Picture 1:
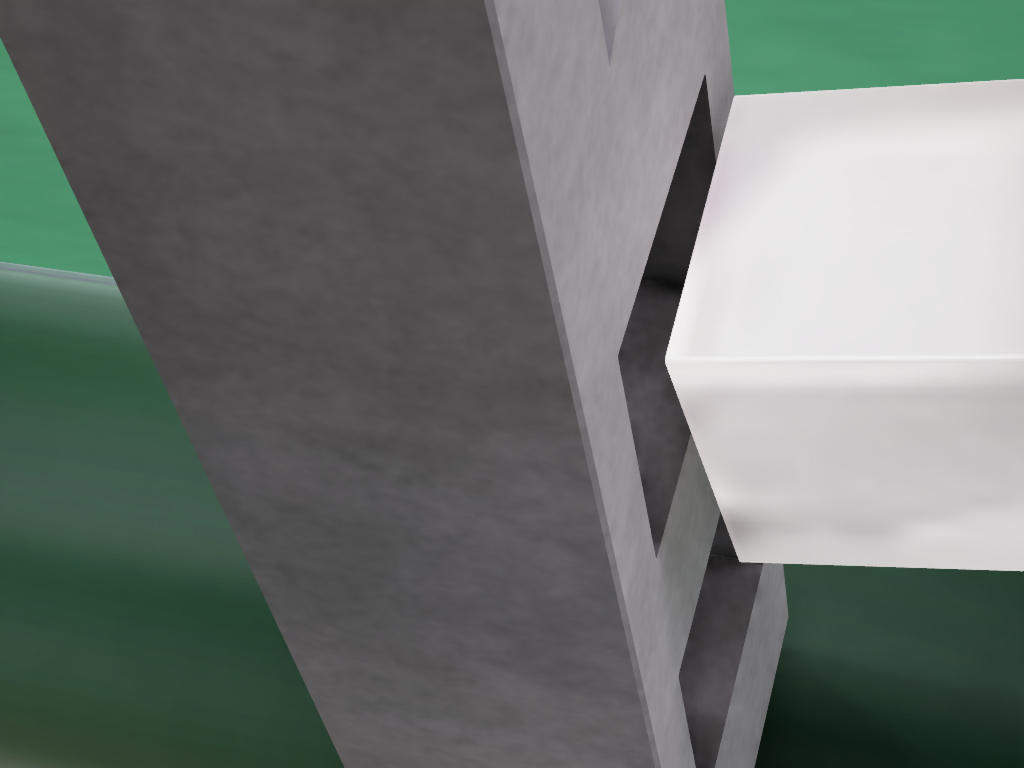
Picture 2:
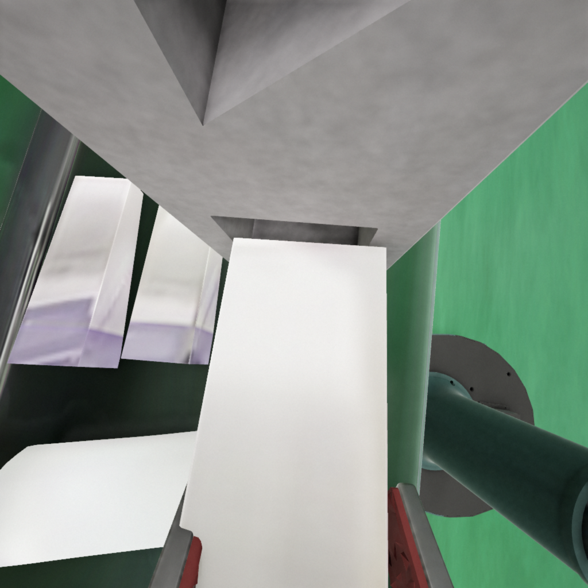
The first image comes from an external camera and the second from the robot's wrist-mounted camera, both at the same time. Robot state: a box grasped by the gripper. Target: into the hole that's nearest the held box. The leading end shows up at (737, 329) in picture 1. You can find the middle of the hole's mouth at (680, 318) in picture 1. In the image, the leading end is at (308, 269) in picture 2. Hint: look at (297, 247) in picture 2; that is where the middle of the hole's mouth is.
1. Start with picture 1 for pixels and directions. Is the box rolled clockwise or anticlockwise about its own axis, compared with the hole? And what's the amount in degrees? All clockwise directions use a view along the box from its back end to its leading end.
Clockwise, 1°

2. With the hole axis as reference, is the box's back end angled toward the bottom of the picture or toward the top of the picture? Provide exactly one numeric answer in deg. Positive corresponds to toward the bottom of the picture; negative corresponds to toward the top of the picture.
-7

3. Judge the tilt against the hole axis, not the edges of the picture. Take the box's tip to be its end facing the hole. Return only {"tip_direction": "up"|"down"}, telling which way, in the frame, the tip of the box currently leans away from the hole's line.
{"tip_direction": "down"}

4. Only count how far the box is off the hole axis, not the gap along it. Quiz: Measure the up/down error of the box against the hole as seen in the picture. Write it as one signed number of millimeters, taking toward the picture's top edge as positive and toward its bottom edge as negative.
-0.7 mm

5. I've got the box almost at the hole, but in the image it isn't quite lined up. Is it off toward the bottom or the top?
bottom

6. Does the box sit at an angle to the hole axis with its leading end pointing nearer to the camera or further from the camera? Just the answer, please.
Further

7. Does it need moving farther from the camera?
No.

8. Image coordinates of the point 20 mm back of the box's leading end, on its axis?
(878, 327)

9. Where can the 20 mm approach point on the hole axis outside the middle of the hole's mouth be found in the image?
(824, 334)

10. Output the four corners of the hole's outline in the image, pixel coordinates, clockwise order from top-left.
(705, 72), (730, 288), (656, 559), (617, 356)

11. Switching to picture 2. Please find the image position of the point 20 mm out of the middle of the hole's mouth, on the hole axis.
(290, 299)

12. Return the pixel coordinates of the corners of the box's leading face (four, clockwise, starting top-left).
(233, 237), (387, 247), (360, 291), (257, 283)

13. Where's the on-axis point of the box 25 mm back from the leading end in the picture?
(302, 331)

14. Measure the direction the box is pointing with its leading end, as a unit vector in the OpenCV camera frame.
[0.10, -0.95, 0.29]

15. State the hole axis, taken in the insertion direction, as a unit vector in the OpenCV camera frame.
[0.12, -0.98, 0.14]

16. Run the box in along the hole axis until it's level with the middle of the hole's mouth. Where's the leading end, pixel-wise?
(309, 253)

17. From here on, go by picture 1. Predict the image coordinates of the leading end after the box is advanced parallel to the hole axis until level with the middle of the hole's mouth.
(692, 324)
